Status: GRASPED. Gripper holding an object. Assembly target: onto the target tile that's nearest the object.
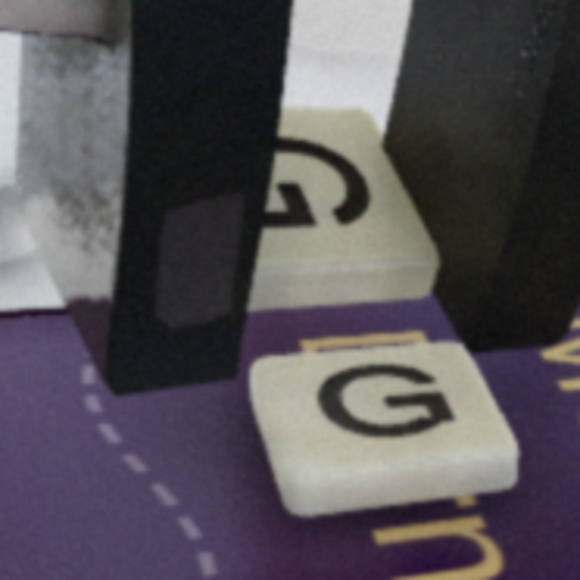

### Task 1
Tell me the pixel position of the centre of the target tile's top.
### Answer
x=383, y=400
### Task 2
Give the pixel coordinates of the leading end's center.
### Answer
x=284, y=222
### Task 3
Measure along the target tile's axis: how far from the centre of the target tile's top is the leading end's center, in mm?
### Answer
15 mm
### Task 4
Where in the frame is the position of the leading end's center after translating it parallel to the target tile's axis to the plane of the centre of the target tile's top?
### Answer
x=290, y=381
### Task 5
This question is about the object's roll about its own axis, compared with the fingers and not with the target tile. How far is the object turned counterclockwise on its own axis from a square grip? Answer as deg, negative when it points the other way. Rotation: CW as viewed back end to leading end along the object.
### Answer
-2
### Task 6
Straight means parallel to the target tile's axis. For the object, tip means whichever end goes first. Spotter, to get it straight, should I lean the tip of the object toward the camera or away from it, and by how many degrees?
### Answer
Toward the camera, 16°
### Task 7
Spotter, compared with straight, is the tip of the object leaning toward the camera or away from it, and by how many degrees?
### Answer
Away from the camera, 16°
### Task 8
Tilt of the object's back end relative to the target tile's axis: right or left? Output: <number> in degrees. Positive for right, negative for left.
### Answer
10
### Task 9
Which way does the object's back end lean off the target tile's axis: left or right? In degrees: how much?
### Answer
Right, 10°
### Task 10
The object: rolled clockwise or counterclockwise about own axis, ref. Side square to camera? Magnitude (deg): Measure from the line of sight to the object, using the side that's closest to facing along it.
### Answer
Counterclockwise, 24°
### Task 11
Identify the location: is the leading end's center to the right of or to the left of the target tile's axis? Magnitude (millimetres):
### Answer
Left, 8 mm
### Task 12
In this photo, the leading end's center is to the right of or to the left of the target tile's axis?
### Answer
Left
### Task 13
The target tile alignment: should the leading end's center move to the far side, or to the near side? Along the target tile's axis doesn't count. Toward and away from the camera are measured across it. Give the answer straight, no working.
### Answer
Near side
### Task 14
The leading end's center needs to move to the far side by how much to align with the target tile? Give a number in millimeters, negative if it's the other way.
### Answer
-3
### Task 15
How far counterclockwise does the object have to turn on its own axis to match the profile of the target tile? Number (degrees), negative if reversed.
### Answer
-8
